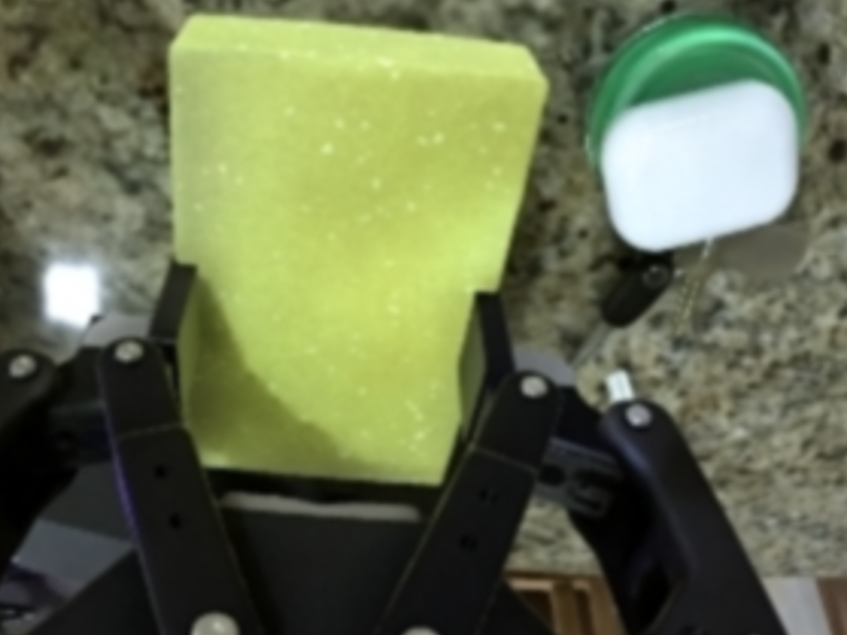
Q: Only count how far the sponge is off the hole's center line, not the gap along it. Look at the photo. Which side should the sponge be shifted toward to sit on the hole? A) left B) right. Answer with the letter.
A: A
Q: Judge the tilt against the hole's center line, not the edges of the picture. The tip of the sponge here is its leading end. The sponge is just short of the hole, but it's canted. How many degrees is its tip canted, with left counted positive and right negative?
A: -9°
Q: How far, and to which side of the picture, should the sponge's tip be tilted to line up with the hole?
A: 9° to the left
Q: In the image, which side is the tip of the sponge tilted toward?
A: Right
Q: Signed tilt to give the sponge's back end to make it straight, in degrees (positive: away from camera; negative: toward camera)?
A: +2°
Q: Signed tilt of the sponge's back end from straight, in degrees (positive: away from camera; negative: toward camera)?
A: -2°
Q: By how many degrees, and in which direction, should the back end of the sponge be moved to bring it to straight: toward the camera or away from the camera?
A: 2°, away from the camera
